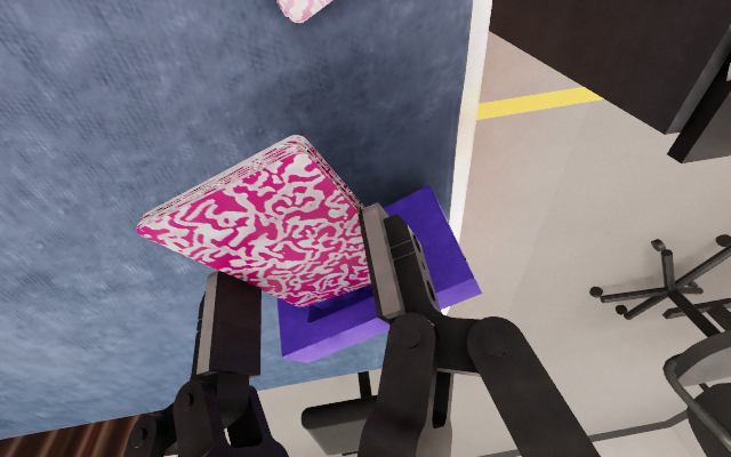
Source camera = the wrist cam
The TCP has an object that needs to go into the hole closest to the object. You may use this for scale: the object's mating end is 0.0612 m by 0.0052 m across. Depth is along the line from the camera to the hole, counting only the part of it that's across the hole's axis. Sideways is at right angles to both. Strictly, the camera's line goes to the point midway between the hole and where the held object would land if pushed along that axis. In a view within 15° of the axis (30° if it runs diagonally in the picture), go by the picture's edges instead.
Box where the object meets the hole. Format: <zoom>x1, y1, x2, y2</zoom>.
<zoom>180, 147, 490, 457</zoom>
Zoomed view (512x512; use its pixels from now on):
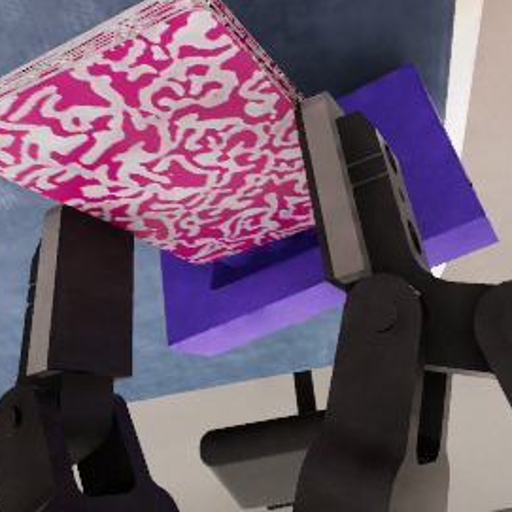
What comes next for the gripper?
Twist the object 4° anticlockwise, as seen from its rear end. Shift the object 2.9 mm nearer to the camera. Then slide it straight in.
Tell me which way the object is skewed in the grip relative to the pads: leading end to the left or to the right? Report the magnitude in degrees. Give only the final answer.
0°
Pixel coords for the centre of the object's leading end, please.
(288, 228)
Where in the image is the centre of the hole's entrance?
(301, 237)
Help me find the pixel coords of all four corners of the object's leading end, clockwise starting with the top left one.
(207, 249), (375, 188), (379, 205), (209, 265)
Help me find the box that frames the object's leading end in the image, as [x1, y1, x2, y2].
[207, 188, 379, 265]
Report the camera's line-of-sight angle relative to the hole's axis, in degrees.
31°
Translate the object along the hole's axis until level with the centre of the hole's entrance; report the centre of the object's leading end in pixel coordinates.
(294, 232)
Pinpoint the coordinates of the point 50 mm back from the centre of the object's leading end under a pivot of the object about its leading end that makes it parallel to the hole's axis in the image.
(183, 160)
